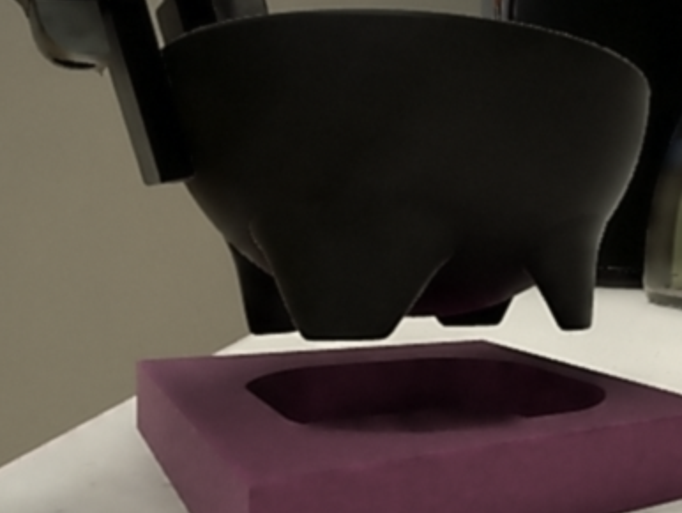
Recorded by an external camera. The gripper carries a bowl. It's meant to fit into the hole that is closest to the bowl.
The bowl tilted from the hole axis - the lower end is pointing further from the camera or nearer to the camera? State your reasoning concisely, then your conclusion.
If it were straight, the bowl would be seen about 82° from end-on
It's seen about 88° from end-on
Its rear end leans 88 - 82 = 6° further from the camera, so its lower end points nearer to the camera
Final answer: Nearer

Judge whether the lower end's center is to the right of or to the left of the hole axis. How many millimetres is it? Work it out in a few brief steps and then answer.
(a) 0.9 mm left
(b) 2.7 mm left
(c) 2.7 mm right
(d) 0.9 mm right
Lower end at (420, 332), hole at (429, 386)
Gap along the axis ≈ 14.7 mm
Pushed straight in, it lands at (419, 388)
Its miss has a component of 10.6 px to the left
Scale that way ≈ 3.88 px/mm
Offset = 10.6 / 3.88 = 2.7 mm
Final answer: b

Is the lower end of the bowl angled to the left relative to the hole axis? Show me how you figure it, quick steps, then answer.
Lower end at (420, 332)
50 mm back along its center line: (418, 141)
If it were straight, that would be at (425, 139)
The difference has a component of 7.5 px to the left
At about 3.95 px/mm, that's 7.5 / 3.95 = 1.9 mm
Its rear end leans asin(1.9 / 50) = 2° that way, so its lower end points to the right
Final answer: No

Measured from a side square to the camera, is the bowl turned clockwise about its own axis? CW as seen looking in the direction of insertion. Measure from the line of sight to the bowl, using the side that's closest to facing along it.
No
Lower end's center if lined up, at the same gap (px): (431, 331)
